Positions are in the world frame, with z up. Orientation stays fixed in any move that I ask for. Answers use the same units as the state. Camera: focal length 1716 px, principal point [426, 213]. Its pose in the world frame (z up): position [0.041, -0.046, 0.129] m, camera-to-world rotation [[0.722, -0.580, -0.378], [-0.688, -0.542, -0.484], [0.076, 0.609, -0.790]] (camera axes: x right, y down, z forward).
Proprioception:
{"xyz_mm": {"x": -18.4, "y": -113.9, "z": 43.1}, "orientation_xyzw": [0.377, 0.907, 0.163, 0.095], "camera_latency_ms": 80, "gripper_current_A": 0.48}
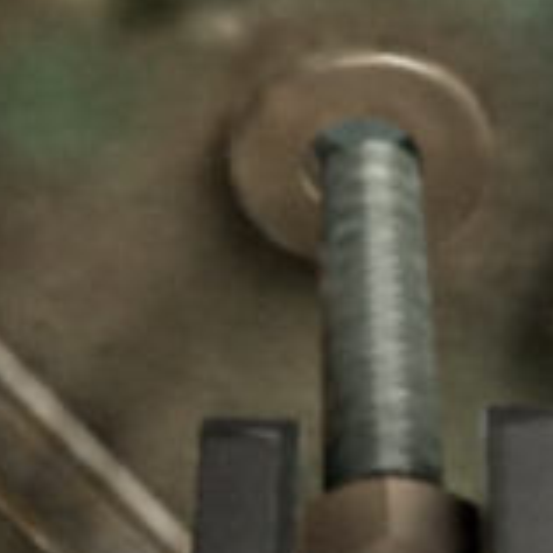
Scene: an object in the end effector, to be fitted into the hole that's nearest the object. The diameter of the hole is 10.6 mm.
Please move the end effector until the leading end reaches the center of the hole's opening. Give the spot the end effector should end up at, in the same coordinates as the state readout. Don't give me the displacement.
{"x": -20.0, "y": -114.8, "z": 39.8}
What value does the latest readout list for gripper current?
0.48 A
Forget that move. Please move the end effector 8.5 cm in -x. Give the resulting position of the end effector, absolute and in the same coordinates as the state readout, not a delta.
{"x": -103.4, "y": -113.9, "z": 43.1}
